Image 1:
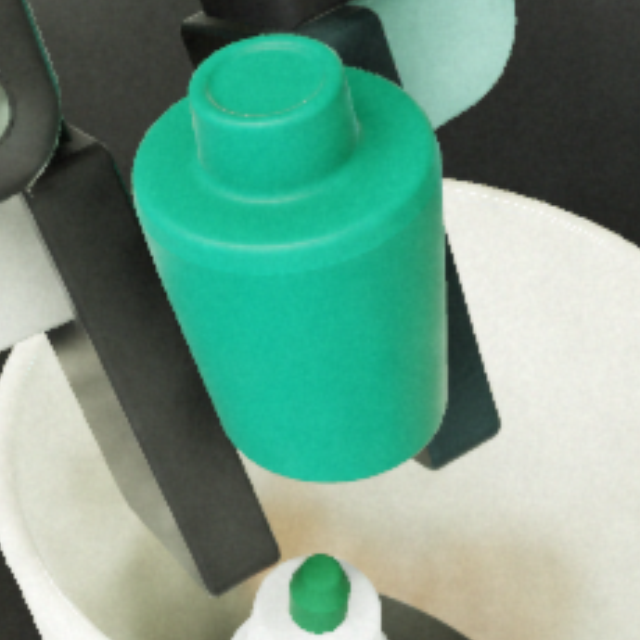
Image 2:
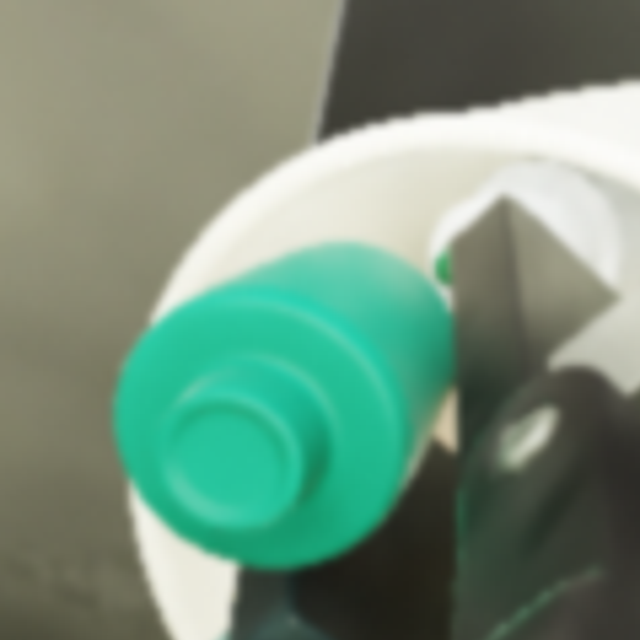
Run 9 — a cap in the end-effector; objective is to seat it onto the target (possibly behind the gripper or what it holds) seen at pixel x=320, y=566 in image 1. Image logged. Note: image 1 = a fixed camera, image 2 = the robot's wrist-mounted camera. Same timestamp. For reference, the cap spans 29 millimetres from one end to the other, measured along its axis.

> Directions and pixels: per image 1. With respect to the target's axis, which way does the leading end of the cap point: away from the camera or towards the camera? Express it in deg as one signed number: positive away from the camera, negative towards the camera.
2

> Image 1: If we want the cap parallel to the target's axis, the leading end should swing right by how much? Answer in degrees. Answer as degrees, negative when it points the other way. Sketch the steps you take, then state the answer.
Leading end at [331, 401]
20 mm back along its center line: [292, 193]
If it were straight, that would be at [336, 183]
The difference has a component of 43.7 px left
At about 16.01 px/mm, that's 43.7 / 16.01 = 2.7 mm
Its rear end leans asin(2.7 / 20) = 8° that way, so its leading end points right
=> -8

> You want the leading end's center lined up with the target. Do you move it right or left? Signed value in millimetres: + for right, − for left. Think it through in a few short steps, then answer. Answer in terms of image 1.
Leading end at [331, 401], target at [320, 566]
Gap along the axis ≈ 19.7 mm
Pushed straight on, it lands at [327, 563]
Its miss has a component of 6.1 px right
Scale that way ≈ 12.05 px/mm
Offset = 6.1 / 12.05 = 0.5 mm
=> -0.5
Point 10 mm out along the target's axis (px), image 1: [322, 490]
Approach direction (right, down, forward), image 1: [0.08, 0.67, 0.74]
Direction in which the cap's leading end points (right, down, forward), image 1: [0.22, 0.63, 0.74]
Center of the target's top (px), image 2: [451, 272]
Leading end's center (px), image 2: [354, 341]
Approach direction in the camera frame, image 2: [0.25, -0.24, 0.94]
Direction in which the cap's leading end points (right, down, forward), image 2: [0.13, -0.19, 0.97]
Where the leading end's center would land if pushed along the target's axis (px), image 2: [447, 276]

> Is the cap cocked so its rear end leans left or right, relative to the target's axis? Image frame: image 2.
Right

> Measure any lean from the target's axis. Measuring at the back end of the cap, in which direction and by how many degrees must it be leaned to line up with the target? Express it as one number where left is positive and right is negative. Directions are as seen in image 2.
+7°
